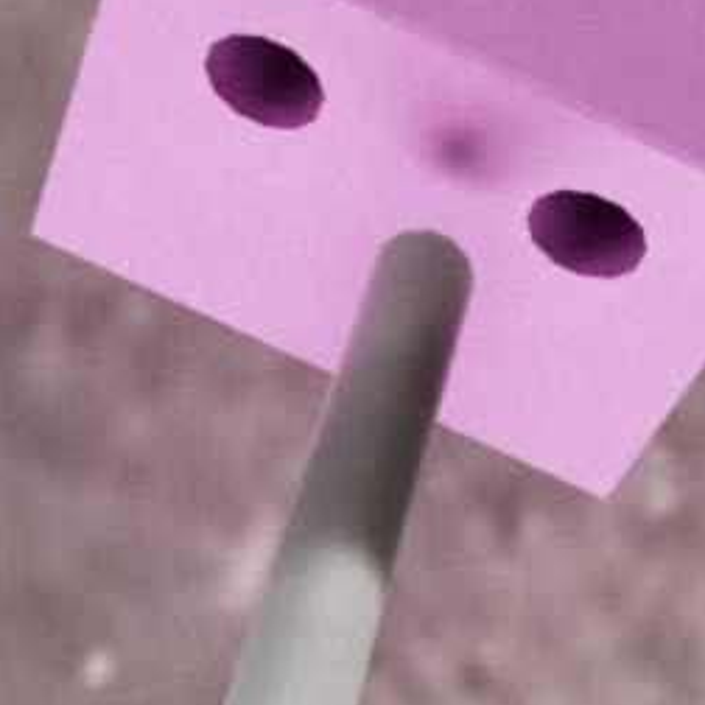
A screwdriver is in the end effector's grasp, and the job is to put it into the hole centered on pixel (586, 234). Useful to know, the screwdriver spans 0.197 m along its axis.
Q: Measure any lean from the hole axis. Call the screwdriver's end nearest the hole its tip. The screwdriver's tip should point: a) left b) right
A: b
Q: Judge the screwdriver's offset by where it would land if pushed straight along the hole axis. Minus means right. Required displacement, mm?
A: -7.1 mm
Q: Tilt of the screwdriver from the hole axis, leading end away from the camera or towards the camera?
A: away
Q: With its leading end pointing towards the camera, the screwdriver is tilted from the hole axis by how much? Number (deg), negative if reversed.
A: -11
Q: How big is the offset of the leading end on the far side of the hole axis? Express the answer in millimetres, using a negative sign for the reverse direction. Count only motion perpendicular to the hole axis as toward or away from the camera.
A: -1.6
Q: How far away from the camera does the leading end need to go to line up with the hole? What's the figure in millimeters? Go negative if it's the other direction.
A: 1.6
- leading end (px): (429, 255)
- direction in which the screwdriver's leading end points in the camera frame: [0.18, -0.72, 0.67]
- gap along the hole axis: 6.3 mm
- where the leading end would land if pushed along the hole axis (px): (467, 165)
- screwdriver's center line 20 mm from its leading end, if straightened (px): (295, 571)
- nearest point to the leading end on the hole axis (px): (551, 325)
